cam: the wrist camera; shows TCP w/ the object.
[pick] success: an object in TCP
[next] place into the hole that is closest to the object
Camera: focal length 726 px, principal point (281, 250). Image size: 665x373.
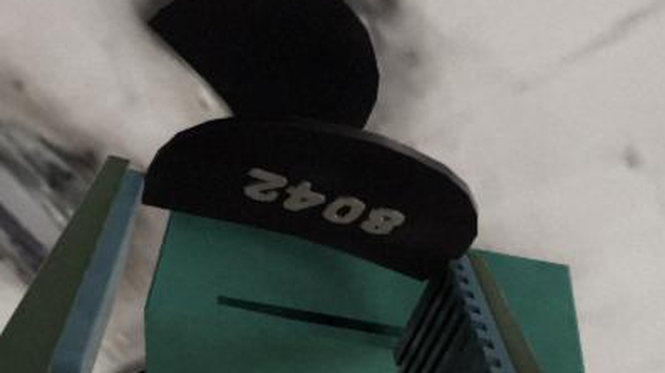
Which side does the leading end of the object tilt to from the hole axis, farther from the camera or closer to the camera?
farther
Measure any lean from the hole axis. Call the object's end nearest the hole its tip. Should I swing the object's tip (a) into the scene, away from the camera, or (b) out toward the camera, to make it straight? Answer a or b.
b
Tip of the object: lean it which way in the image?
Right
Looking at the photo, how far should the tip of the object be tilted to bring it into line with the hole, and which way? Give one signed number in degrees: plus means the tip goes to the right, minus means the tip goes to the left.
14°
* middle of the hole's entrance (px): (349, 323)
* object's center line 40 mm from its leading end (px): (380, 141)
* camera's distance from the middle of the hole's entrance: 14.9 cm
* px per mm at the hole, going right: 5.0
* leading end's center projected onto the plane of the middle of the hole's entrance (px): (270, 309)
